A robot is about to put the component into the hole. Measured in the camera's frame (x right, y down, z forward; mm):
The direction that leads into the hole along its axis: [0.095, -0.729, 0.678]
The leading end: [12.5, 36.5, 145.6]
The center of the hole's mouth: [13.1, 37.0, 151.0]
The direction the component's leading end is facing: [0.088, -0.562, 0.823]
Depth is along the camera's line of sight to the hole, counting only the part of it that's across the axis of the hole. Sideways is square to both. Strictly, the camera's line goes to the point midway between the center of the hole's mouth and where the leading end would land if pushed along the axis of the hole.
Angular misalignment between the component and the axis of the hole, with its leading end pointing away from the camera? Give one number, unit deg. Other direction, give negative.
+13
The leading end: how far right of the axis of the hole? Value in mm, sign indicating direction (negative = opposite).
0
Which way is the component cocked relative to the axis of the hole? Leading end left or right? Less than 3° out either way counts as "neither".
neither
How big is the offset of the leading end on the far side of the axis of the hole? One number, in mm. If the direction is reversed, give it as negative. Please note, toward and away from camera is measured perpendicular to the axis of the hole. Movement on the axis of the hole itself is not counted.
-4
